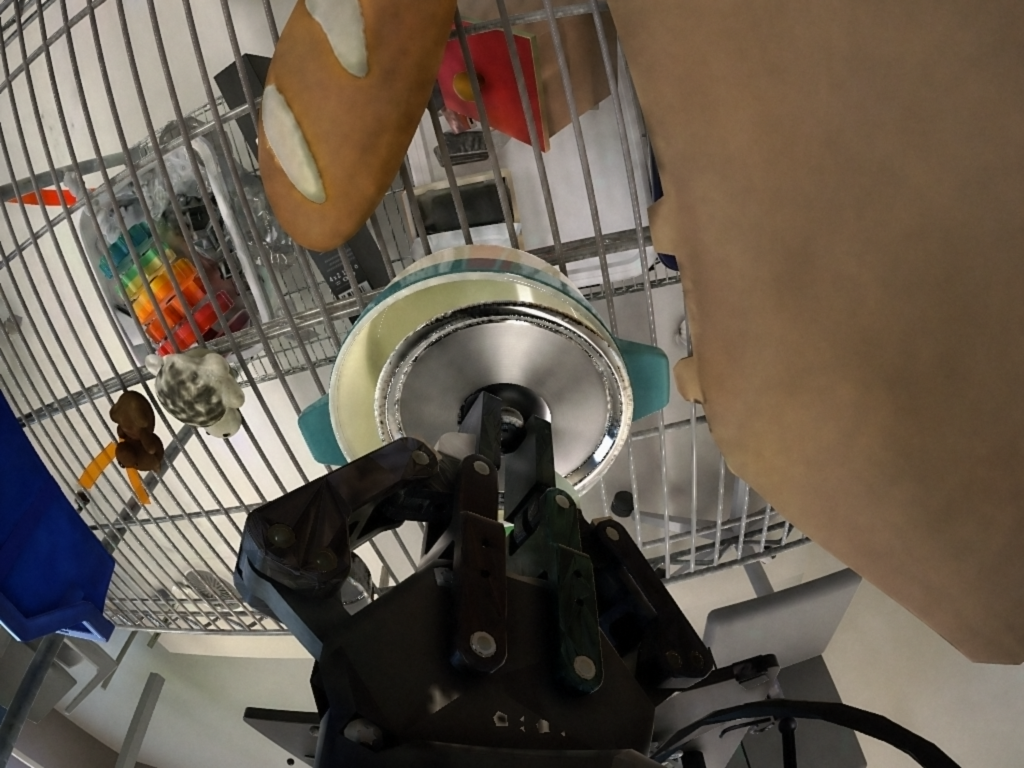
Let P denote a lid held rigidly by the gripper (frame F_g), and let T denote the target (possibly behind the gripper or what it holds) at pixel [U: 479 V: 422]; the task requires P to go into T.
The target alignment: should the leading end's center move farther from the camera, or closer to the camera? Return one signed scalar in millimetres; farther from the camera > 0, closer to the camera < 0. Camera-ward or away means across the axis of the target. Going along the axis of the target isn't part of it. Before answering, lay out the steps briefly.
Leading end at (503, 415), target at (479, 422)
Gap along the axis ≈ 7.1 mm
Pushed straight in, it lands at (503, 405)
Its miss has a component of 16.9 px closer to the camera
Scale that way ≈ 2.08 px/mm
Offset = 16.9 / 2.08 = 8.1 mm
So: 8.1
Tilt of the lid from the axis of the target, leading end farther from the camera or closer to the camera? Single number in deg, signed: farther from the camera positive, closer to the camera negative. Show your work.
Leading end at (503, 415)
10 mm back along its center line: (504, 431)
If it were straight, that would be at (504, 430)
The difference has a component of 1.2 px farther from the camera
At about 2.21 px/mm, that's 1.2 / 2.21 = 0.5 mm
Its back end leans asin(0.5 / 10) = 3° that way, so its leading end points closer to the camera
So: -3
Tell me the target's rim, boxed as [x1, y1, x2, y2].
[334, 280, 623, 525]
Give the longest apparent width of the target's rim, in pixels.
290
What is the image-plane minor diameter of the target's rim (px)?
245
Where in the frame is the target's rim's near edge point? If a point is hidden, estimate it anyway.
(477, 278)
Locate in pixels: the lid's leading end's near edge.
(505, 313)
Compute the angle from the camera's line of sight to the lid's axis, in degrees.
37
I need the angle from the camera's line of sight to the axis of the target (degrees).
34
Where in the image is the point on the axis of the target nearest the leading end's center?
(479, 432)
